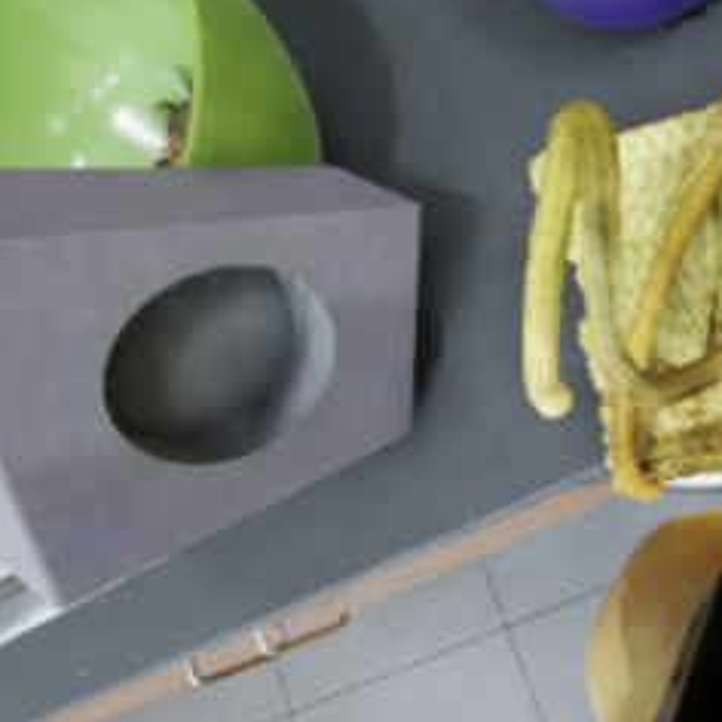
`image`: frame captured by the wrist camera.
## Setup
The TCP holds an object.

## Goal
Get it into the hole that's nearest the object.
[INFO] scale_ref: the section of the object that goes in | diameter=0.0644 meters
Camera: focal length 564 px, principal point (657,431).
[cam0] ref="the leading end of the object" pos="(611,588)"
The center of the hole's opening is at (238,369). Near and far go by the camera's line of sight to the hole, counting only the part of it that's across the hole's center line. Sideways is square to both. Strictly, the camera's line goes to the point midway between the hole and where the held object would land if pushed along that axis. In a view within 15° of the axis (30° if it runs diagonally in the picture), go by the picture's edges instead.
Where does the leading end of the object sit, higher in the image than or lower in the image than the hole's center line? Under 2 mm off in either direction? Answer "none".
none
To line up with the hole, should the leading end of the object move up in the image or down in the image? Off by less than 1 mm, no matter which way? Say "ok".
ok
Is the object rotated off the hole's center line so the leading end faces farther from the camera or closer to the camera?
closer
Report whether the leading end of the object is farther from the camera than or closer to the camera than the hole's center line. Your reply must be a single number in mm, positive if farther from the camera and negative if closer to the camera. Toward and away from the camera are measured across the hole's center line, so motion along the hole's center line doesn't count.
-3.1
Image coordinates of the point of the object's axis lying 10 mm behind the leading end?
(648,608)
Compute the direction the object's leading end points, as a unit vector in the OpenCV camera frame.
[-0.89, -0.45, 0.09]
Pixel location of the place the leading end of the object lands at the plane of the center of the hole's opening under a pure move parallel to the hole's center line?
(230,364)
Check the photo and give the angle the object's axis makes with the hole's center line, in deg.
8
